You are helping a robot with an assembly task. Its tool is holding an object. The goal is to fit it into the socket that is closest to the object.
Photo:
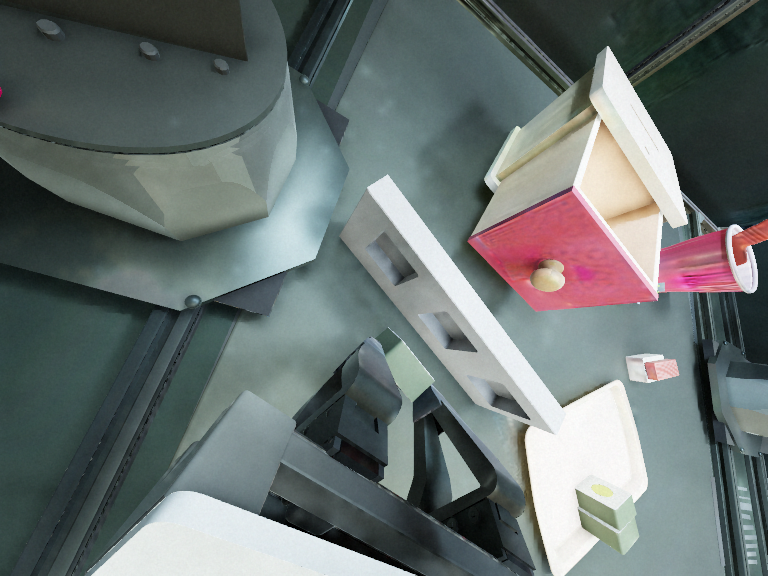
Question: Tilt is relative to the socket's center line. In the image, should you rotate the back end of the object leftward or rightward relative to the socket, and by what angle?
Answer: Rightward, 7.5°
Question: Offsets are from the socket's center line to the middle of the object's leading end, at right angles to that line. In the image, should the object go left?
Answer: No
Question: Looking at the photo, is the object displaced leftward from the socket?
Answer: Yes
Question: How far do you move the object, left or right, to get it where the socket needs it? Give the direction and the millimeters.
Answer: 10.6 mm right
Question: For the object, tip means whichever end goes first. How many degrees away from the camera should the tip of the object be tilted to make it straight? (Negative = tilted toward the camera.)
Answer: 14.2°
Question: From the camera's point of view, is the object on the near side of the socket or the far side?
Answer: The near side.
